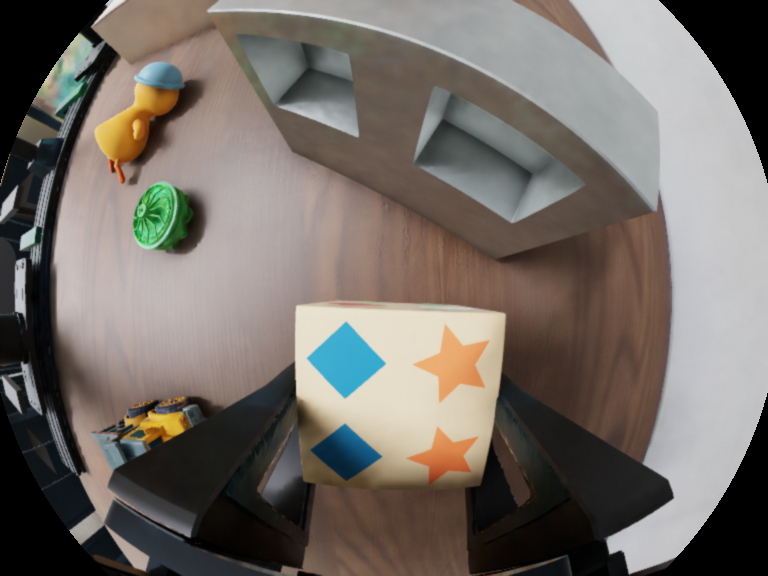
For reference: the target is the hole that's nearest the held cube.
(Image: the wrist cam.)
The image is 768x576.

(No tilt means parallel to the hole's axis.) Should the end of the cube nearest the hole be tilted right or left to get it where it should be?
right
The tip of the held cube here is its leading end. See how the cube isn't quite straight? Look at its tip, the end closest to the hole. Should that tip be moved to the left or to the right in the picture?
Right
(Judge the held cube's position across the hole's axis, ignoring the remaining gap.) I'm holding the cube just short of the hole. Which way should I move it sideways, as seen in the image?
Right.
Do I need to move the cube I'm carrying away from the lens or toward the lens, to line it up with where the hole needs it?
I need to move it toward the lens.
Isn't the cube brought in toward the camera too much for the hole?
No
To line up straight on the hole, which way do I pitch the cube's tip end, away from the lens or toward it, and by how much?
Away from the lens, 3°
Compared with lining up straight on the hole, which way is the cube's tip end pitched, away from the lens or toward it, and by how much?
Toward the lens, 3°
